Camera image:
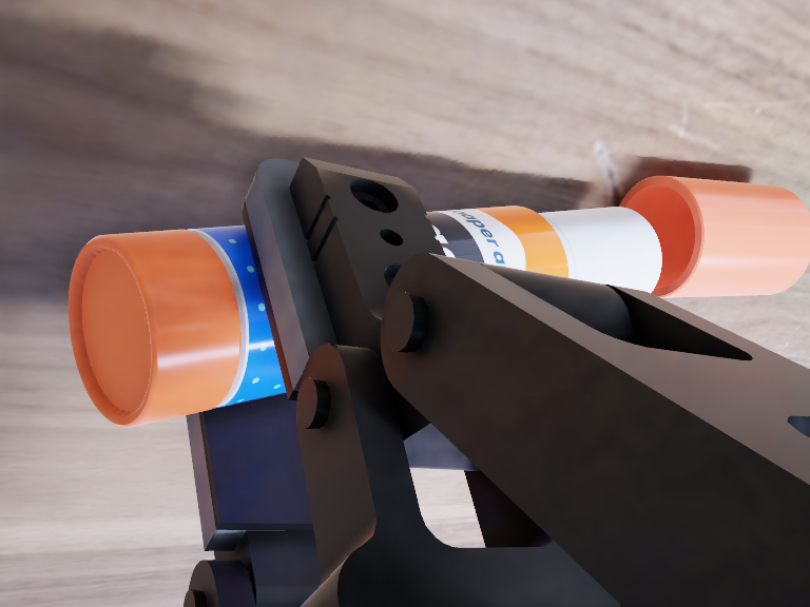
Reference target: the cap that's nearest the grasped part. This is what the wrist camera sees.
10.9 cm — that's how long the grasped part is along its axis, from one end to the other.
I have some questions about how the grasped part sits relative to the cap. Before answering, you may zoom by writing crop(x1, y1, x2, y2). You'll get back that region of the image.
crop(470, 70, 780, 380)
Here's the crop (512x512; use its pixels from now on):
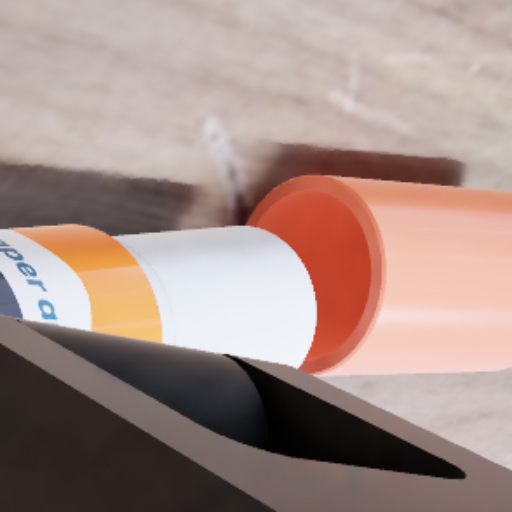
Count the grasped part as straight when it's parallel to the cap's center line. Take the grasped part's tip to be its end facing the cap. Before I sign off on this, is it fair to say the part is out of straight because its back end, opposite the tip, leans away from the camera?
No
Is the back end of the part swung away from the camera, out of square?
No
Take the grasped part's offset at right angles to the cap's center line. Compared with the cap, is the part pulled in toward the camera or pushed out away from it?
Pushed out
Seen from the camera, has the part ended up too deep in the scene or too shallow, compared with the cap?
Too deep
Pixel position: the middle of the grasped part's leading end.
(243, 309)
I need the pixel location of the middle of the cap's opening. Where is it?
(303, 275)
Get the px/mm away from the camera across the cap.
6.1
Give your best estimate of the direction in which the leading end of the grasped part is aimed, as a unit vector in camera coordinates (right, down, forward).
[0.73, -0.12, 0.67]
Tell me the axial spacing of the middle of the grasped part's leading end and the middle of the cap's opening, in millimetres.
8 mm
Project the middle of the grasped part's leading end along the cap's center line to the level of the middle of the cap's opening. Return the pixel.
(289, 310)
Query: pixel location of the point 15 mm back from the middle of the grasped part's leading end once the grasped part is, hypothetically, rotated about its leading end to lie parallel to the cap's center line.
(150, 308)
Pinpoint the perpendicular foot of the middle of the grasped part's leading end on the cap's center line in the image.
(257, 274)
